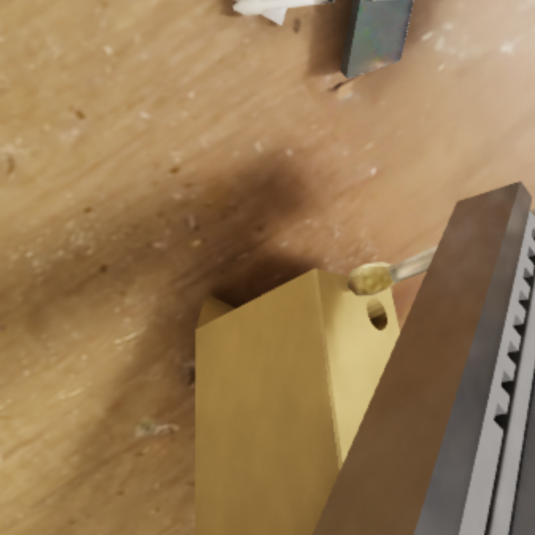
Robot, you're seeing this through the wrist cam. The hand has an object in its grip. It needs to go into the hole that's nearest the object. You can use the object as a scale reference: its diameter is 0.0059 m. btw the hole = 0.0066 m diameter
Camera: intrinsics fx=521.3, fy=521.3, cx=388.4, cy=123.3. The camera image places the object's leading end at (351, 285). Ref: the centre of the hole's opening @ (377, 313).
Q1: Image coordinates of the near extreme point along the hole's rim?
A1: (369, 318)

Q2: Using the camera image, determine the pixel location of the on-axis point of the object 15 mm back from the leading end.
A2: (412, 261)

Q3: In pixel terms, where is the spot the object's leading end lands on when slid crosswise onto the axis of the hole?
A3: (383, 311)

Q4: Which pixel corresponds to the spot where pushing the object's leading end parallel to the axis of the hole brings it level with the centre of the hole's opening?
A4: (345, 288)

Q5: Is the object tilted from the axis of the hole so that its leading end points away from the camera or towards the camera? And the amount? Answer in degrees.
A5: Away, 4°

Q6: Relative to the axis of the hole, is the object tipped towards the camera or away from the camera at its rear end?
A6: Towards

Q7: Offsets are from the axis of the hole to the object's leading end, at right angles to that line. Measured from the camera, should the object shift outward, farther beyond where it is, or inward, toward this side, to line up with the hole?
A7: Outward

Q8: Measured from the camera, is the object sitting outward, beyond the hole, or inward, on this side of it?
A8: Inward

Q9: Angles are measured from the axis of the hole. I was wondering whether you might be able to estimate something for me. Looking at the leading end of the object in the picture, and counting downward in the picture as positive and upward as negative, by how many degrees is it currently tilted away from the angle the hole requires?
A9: -3°

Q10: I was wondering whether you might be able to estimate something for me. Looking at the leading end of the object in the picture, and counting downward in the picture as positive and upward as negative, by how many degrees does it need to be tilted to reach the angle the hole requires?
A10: +3°
